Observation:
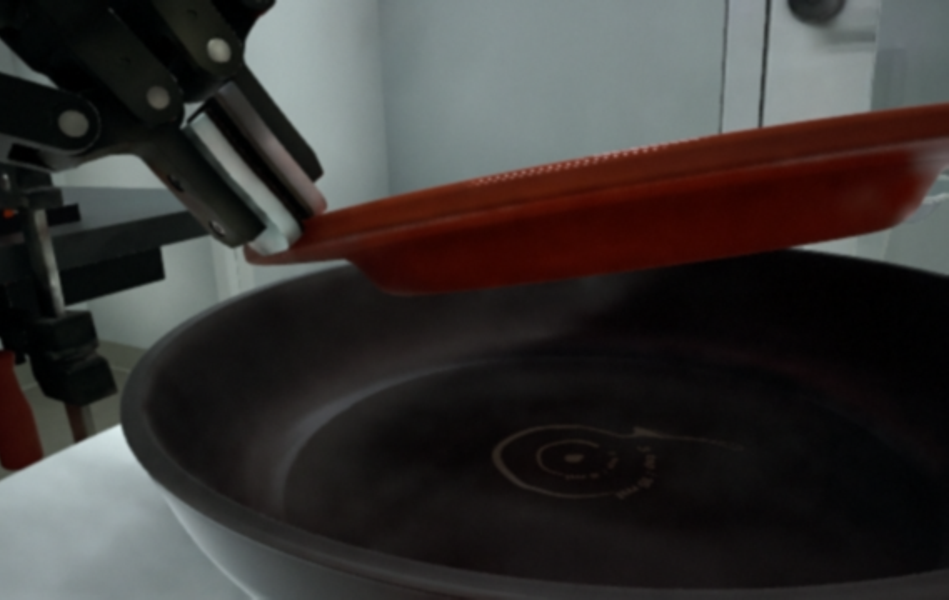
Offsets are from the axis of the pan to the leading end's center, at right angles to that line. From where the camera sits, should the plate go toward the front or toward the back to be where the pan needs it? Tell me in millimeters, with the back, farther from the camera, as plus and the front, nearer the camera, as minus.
-7 mm

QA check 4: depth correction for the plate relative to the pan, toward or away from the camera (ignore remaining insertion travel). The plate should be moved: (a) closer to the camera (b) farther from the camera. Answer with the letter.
a

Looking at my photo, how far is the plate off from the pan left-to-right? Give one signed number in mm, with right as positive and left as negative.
+13 mm

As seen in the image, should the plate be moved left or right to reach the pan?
Left

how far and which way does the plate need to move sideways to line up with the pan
13 mm left

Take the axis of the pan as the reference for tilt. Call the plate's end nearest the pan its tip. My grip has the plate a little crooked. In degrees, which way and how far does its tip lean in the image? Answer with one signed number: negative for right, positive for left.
-8°

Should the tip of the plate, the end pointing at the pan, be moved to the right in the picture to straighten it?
No

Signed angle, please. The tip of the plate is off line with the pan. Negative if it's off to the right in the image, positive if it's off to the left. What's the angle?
-8°

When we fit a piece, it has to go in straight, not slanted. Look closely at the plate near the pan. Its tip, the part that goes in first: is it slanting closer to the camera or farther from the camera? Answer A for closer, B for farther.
A

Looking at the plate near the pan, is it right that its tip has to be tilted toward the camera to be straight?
No

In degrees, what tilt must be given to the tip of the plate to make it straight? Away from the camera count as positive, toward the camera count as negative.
+11°
